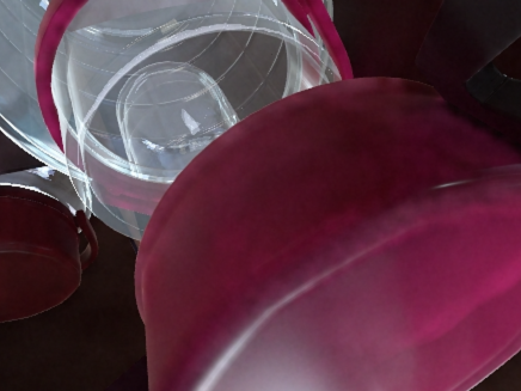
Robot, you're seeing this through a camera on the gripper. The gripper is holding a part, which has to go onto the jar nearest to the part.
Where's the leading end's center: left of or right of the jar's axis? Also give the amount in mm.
right, 14 mm
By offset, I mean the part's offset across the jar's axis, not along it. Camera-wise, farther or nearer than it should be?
Farther
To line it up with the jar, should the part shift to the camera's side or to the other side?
the camera's side
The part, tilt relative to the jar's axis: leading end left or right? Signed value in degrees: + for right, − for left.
+1
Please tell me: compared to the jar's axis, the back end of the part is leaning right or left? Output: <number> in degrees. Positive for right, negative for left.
-1
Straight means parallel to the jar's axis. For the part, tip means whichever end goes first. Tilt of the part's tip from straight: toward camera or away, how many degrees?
Away, 14°
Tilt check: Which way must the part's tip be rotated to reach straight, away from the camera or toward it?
The tip must be rotated 14° toward the camera.
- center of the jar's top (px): (229,161)
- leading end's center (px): (333,263)
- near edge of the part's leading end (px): (261,105)
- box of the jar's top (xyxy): [67, 15, 348, 247]
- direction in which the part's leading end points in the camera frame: [-0.36, -0.62, 0.70]
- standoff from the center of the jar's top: 52 mm
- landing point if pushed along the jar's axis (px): (267,153)
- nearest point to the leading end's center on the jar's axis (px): (289,278)
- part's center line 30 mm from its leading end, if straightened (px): (388,353)
